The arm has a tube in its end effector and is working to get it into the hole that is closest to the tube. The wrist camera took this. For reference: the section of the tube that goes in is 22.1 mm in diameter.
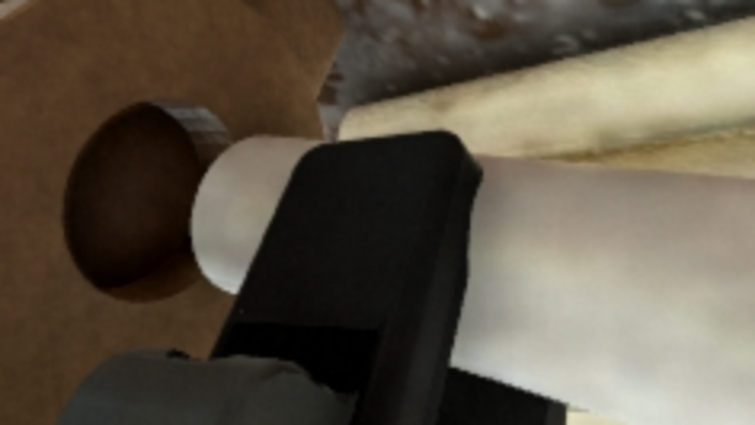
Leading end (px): (254, 212)
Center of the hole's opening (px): (162, 196)
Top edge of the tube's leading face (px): (270, 136)
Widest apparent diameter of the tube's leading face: 160 px
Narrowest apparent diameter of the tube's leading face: 117 px
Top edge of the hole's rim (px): (184, 99)
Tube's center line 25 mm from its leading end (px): (382, 237)
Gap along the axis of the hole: 4 mm
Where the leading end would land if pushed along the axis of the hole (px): (237, 209)
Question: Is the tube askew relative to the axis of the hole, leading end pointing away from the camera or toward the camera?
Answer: Toward
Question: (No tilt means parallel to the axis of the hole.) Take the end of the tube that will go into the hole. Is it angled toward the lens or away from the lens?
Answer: Toward the lens
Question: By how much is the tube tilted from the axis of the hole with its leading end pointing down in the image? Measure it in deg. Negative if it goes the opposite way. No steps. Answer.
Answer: -2
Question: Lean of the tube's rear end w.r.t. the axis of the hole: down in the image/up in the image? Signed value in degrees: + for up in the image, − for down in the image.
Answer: -2
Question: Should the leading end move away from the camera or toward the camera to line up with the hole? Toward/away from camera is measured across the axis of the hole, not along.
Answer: Toward
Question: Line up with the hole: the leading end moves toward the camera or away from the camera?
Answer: Toward
